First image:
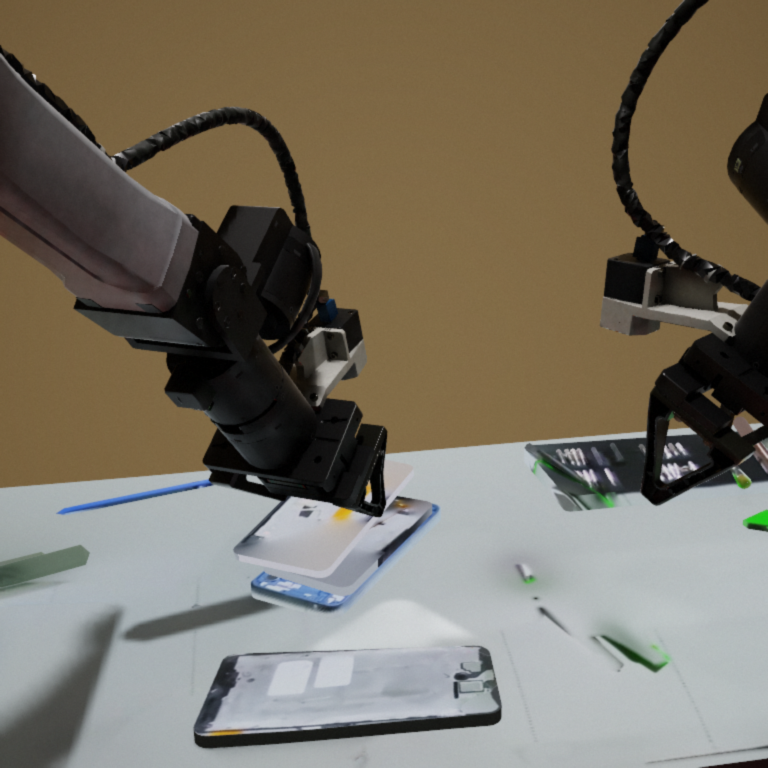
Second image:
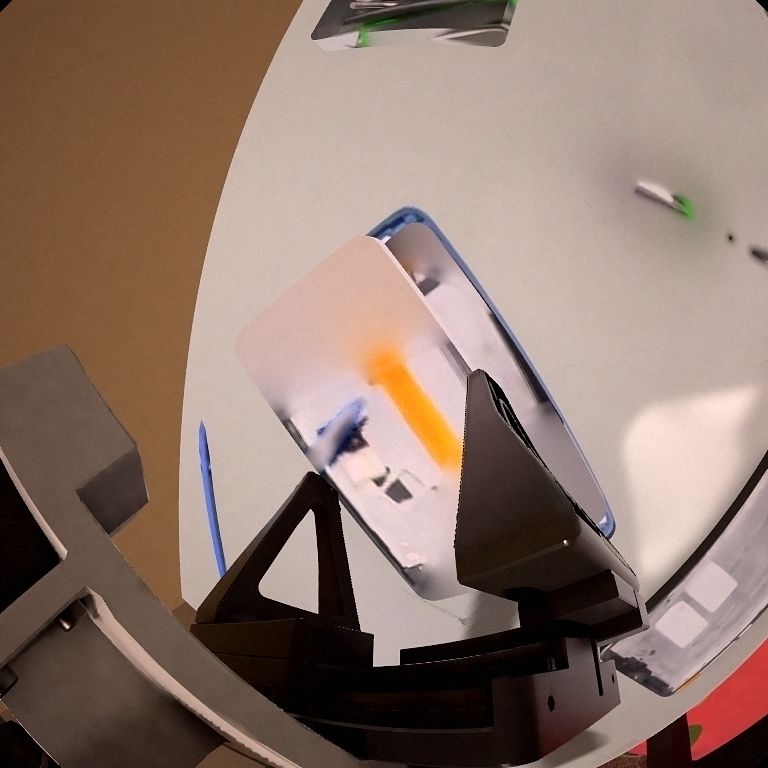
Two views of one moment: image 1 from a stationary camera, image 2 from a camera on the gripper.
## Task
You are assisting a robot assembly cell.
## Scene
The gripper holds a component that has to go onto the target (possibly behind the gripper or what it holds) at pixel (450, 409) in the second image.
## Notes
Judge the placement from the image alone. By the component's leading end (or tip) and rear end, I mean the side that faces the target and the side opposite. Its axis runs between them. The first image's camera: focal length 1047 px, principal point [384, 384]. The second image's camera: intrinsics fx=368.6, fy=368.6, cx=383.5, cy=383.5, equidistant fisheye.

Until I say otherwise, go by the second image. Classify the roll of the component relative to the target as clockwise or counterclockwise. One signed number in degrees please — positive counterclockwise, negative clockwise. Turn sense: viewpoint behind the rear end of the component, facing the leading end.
1
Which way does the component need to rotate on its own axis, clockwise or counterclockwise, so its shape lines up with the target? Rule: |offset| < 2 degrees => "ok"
ok
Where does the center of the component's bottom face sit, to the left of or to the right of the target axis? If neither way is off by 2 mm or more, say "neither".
left
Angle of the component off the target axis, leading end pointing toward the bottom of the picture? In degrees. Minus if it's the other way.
-8
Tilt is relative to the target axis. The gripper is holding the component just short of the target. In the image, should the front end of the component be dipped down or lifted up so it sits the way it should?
down
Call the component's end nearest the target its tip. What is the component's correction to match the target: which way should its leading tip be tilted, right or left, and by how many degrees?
Right, 3 degrees
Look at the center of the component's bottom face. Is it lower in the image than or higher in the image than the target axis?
lower
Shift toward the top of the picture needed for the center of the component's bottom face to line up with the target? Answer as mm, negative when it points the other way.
11
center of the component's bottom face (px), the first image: [330, 511]
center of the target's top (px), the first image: [353, 533]
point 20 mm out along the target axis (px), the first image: [351, 509]
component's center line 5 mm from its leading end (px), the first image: [329, 506]
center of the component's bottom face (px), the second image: [404, 442]
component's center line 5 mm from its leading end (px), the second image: [399, 448]
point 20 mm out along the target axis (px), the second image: [436, 422]
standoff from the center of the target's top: 15 mm
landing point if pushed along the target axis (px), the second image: [416, 432]
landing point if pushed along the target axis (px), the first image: [331, 529]
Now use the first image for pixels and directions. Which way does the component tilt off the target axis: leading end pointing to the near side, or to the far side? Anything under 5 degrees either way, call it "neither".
far side
